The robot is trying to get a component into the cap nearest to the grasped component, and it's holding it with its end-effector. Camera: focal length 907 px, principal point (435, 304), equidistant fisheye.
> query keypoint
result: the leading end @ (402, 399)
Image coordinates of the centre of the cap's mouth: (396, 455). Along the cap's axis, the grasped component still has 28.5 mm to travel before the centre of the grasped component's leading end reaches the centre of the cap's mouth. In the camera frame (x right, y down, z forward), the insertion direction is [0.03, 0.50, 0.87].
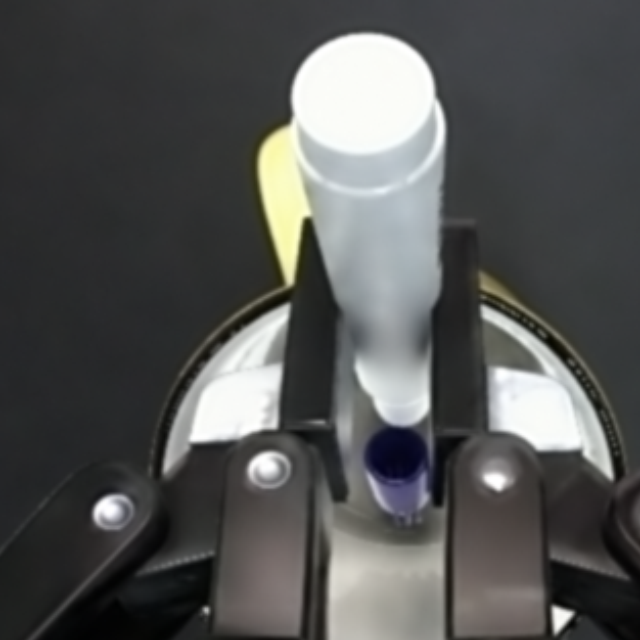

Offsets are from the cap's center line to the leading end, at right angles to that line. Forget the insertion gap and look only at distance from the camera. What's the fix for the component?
Move it toward the camera.
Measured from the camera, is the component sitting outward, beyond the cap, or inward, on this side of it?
Outward
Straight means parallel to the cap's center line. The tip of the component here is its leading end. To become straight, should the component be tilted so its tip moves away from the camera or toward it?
It should be tilted so its tip moves toward the camera.
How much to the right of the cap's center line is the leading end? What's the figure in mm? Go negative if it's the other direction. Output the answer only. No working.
3.6
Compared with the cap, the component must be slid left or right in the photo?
Left
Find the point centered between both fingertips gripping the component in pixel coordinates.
(390, 260)
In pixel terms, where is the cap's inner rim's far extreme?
(391, 430)
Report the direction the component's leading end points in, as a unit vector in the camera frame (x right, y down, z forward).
[-0.01, 0.32, 0.95]
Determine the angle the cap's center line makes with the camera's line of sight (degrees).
20.6 degrees
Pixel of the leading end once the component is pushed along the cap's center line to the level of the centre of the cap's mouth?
(409, 446)
